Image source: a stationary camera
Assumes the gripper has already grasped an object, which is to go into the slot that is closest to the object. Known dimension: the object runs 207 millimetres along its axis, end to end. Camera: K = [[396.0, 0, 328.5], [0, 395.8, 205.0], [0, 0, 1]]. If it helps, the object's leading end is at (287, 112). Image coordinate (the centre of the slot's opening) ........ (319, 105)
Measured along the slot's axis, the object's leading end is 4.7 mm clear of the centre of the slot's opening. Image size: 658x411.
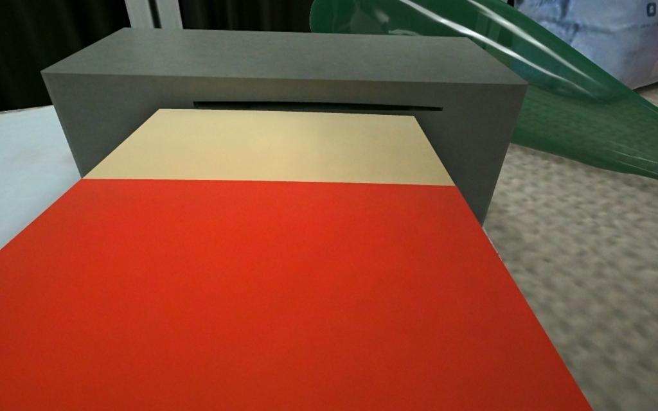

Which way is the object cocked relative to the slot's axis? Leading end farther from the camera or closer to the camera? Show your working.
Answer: If it were straight, the object would be seen about 22° from end-on
It's seen about 19° from end-on
Its tail end leans 22 - 19 = 3° closer to the camera, so its leading end points farther from the camera
=> farther
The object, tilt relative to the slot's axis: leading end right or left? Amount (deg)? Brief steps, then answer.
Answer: Leading end at (287, 112)
50 mm back along its center line: (262, 212)
If it were straight, that would be at (268, 230)
The difference has a component of 6.9 px left
At about 6.28 px/mm, that's 6.9 / 6.28 = 1.1 mm
Its tail end leans asin(1.1 / 50) = 1° that way, so its leading end points right
=> right, 1 degree
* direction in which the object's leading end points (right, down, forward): [-0.01, -0.52, 0.86]
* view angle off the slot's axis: 21 degrees
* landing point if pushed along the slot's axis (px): (288, 106)
